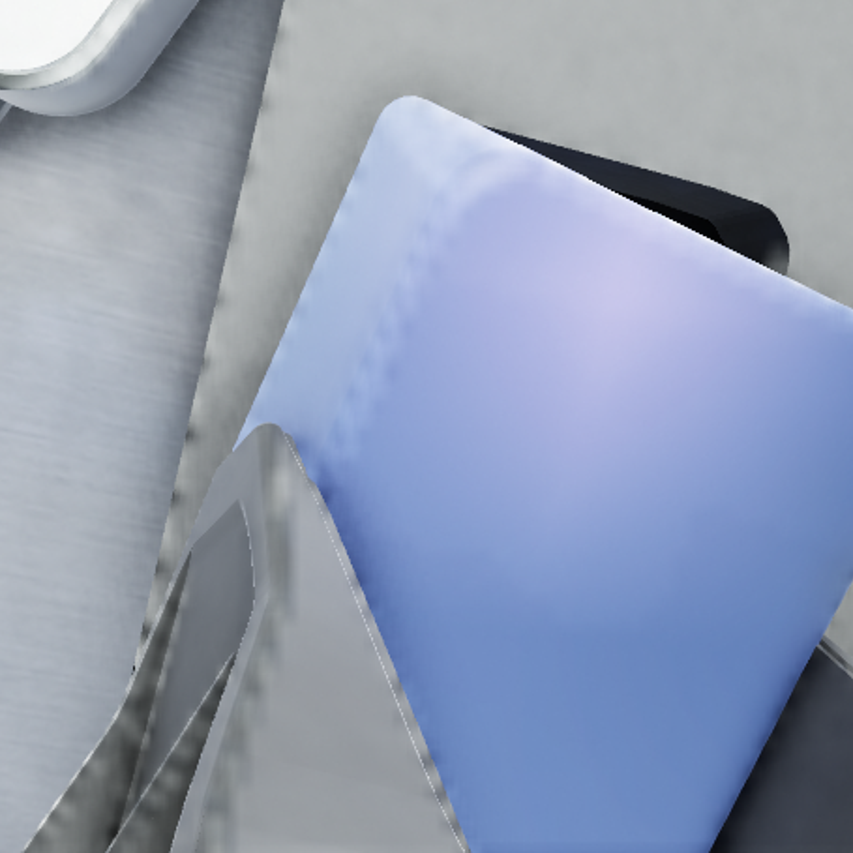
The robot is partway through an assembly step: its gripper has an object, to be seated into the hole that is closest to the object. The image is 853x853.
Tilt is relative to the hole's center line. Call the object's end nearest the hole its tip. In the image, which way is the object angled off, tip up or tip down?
Tip up
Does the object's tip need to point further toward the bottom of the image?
Yes
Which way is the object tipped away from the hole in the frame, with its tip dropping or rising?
rising
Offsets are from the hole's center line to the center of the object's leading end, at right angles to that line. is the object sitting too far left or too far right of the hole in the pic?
too far left
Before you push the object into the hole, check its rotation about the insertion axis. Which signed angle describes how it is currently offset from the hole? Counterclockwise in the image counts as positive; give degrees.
-9.3°
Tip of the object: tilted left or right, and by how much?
Left by 8.1°
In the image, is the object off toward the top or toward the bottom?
Bottom
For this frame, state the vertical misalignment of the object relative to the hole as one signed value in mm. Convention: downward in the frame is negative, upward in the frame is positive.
-2.8 mm
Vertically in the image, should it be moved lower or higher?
Higher
